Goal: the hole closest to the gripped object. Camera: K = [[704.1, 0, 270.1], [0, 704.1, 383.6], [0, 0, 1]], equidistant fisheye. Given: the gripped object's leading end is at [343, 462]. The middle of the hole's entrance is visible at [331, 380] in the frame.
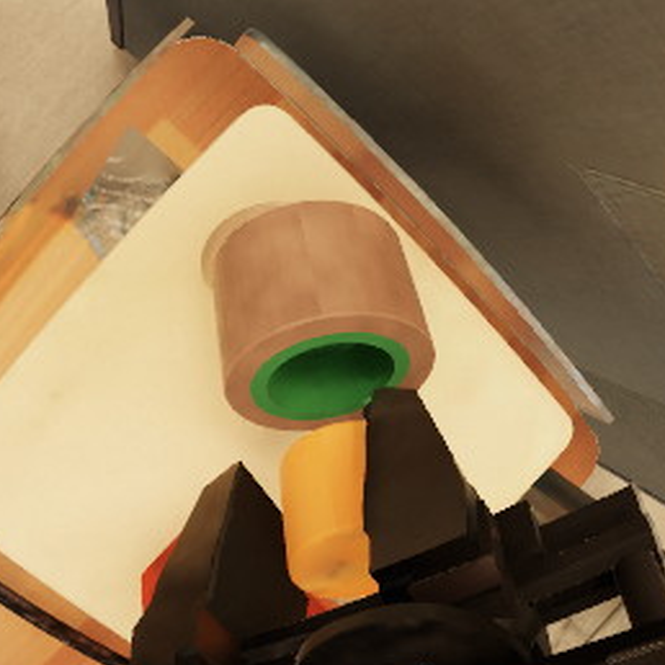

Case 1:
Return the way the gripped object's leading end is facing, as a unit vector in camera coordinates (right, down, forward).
[-0.08, -0.70, 0.71]
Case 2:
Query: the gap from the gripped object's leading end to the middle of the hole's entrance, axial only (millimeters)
18.2 mm
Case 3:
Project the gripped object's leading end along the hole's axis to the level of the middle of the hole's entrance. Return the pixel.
[328, 387]
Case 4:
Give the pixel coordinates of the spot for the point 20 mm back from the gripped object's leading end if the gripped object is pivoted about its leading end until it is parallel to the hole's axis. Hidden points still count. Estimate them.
[361, 554]
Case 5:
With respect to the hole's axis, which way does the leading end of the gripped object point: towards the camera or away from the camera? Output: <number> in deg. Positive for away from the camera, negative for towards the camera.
14
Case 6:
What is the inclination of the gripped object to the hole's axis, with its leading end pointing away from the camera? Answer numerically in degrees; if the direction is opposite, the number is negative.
14
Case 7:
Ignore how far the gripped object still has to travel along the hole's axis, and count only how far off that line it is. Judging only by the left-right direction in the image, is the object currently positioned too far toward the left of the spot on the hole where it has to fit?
Yes
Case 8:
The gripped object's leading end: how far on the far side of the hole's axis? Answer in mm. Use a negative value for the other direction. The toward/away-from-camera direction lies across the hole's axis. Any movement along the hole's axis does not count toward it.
2.6
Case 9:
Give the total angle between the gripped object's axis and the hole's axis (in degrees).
14 deg
